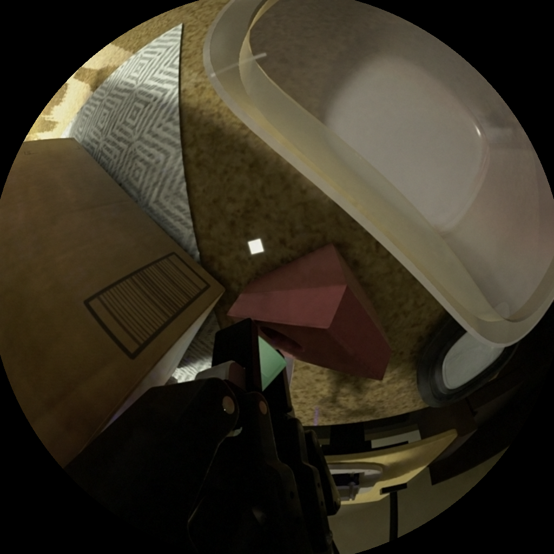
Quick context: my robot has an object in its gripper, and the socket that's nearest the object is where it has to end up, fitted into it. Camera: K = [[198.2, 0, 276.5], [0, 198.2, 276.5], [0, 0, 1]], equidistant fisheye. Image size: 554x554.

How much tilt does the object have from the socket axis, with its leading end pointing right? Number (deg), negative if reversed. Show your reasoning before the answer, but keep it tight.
Leading end at x=269, y=348
10 mm back along its center line: x=256, y=362
If it were straight, that would be at x=259, y=364
The difference has a component of 4.3 px left
At about 1.99 px/mm, that's 4.3 / 1.99 = 2.2 mm
Its tail end leans asin(2.2 / 10) = 13° that way, so its leading end points right
Answer: +13

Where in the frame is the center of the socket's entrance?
x=281, y=340

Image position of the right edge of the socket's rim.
x=303, y=351

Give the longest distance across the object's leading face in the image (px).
47 px

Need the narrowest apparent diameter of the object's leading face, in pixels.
5 px

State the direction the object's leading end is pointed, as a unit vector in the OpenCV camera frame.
[0.66, -0.65, 0.38]

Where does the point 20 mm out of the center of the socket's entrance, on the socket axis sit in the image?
x=262, y=373

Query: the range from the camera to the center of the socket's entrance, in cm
10.5 cm

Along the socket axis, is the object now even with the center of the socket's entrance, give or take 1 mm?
No

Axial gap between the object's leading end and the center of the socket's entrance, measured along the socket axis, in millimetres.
7.0 mm

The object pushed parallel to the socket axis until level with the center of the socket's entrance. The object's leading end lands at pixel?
x=276, y=336
